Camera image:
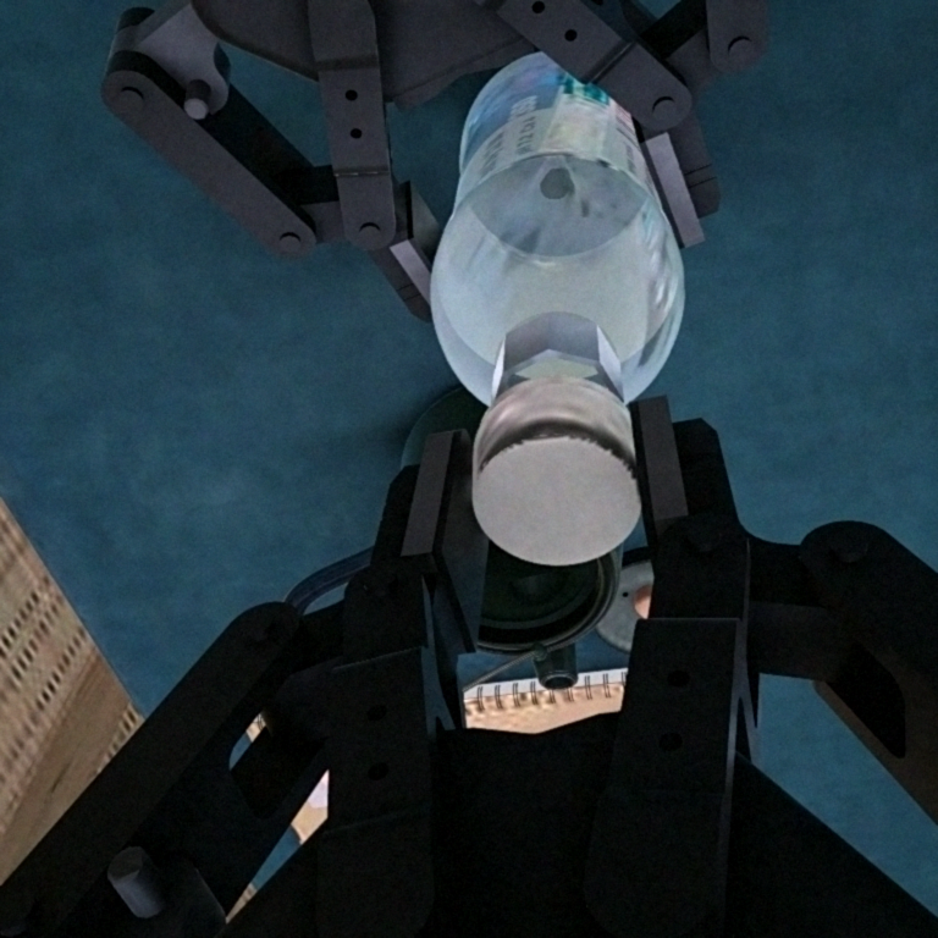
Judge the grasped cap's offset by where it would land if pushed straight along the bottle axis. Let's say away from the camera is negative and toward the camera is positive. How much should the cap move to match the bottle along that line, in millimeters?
+4 mm
